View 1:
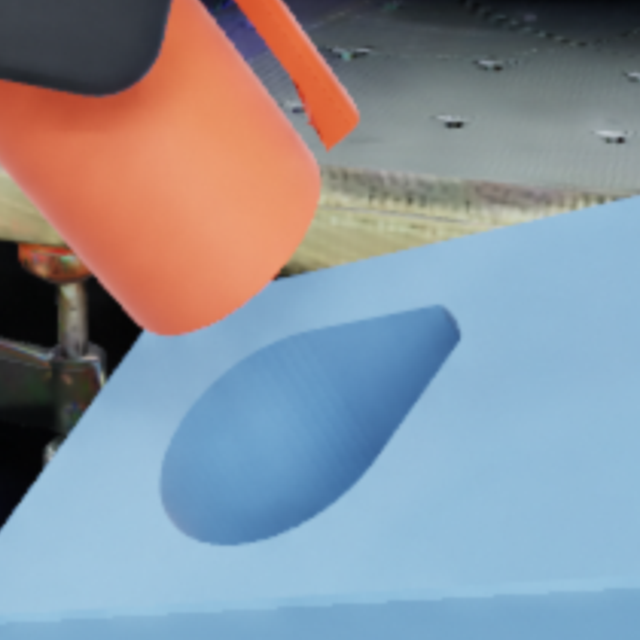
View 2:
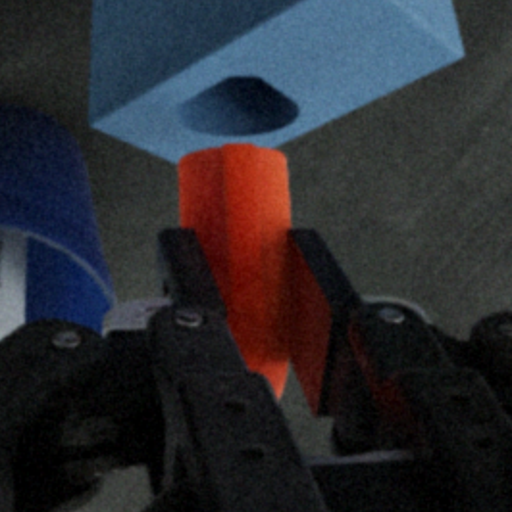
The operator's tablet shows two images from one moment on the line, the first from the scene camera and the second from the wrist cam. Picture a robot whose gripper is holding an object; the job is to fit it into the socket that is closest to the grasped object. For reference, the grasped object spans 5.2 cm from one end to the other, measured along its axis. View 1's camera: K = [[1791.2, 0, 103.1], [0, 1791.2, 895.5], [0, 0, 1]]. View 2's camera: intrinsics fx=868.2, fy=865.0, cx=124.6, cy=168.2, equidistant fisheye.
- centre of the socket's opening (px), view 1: (288, 423)
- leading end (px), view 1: (233, 230)
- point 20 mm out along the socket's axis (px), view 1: (146, 199)
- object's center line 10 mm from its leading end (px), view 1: (144, 120)
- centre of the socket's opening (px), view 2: (237, 111)
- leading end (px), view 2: (232, 158)
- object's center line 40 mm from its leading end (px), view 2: (241, 349)
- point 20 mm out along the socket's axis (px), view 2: (242, 192)
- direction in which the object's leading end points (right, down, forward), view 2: [-0.01, -0.93, 0.36]
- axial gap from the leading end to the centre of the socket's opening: 13.9 mm
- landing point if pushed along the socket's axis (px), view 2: (229, 102)
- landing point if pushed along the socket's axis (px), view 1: (326, 383)
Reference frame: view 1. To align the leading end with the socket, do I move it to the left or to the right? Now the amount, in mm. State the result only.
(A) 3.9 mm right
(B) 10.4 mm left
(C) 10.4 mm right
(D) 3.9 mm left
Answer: D
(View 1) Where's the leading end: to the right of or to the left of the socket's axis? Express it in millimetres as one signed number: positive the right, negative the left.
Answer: +3.9
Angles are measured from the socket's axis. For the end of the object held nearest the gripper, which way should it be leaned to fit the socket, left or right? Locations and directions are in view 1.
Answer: right
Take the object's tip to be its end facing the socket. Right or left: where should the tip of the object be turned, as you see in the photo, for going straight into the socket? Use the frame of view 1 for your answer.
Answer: left
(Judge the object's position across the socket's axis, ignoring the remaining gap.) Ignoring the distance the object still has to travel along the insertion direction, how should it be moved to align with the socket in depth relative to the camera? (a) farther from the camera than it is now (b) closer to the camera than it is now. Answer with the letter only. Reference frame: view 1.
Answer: b
